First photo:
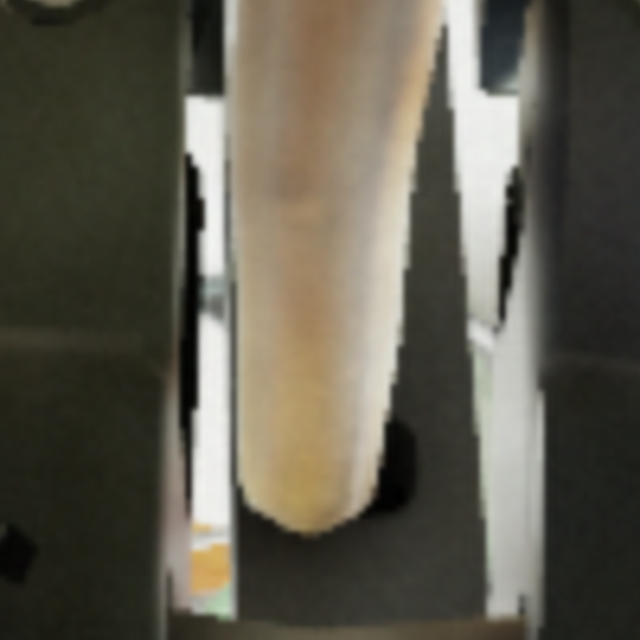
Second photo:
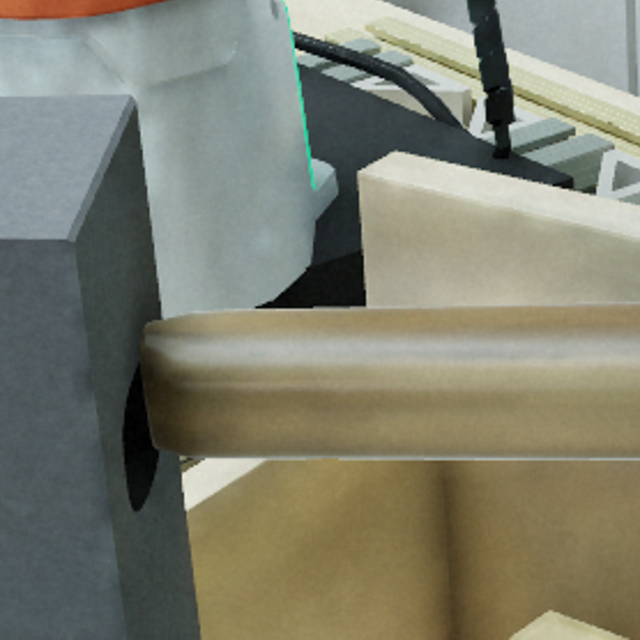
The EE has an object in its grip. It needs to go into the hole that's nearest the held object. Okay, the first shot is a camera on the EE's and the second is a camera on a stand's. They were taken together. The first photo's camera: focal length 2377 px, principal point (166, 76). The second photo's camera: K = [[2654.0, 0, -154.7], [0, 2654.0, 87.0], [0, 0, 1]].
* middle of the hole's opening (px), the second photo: (142, 430)
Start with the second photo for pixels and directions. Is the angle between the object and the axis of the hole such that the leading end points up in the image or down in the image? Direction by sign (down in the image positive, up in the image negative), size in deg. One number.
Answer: 1
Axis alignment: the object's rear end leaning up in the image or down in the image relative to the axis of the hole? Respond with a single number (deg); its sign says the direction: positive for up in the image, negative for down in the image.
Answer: 1
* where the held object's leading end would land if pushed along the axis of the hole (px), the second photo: (149, 385)
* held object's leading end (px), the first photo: (308, 480)
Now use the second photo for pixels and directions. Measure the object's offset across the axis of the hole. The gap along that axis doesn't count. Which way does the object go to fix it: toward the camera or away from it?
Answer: Toward the camera, 2.8 mm.
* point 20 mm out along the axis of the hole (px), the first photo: (355, 398)
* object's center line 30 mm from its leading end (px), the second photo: (451, 384)
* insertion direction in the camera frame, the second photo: [-0.95, 0.02, 0.32]
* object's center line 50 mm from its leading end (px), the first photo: (319, 315)
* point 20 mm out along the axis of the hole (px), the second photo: (342, 435)
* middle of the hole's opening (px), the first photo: (347, 462)
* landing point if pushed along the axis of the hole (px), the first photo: (308, 481)
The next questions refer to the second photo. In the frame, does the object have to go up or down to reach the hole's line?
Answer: It has to go down in the frame.
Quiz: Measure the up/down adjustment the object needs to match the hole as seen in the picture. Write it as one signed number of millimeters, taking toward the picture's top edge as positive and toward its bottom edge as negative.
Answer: -4.6 mm
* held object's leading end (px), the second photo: (151, 385)
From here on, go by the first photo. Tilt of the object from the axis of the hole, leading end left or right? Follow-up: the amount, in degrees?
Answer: 0°
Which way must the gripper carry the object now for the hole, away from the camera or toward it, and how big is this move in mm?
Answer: Away from the camera, 3.0 mm.
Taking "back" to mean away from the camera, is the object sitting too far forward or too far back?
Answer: too far forward
